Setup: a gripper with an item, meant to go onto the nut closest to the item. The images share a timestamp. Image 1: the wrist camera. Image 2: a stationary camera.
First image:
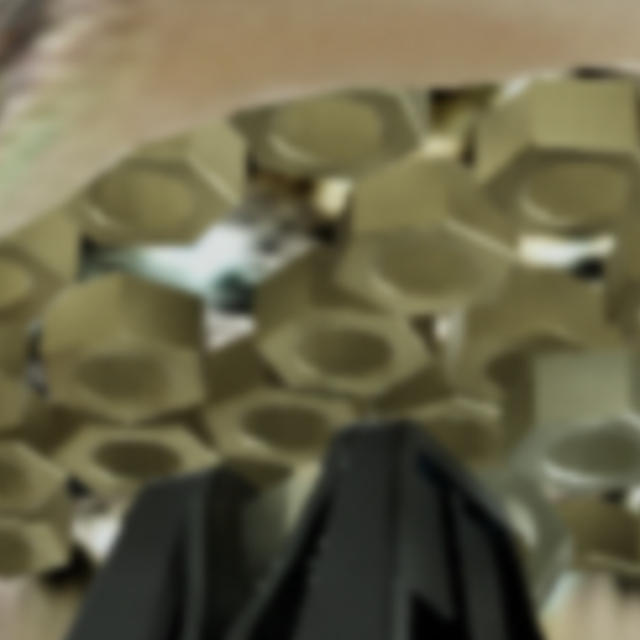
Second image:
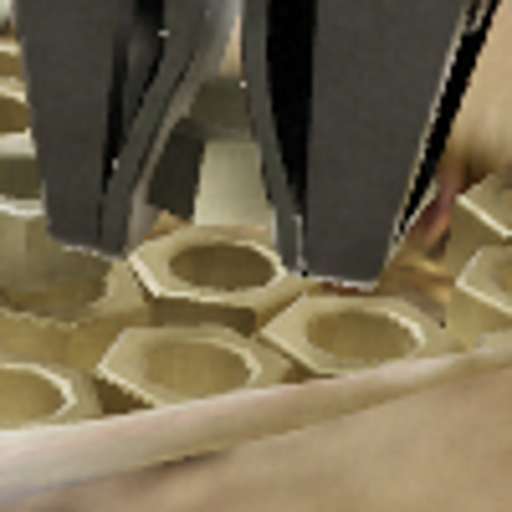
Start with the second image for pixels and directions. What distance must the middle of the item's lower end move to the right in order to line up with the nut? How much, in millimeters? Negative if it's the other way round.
0
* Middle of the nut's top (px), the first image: (343, 356)
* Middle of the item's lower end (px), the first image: (333, 509)
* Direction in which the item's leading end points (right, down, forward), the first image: [0.02, -0.80, 0.60]
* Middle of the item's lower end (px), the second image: (216, 191)
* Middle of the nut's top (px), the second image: (195, 364)
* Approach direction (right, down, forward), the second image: [-0.04, 0.81, 0.59]
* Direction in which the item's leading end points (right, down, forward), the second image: [-0.09, 0.83, 0.55]
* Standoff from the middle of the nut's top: 8 mm
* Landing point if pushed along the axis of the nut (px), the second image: (196, 367)
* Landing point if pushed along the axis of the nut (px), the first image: (338, 353)
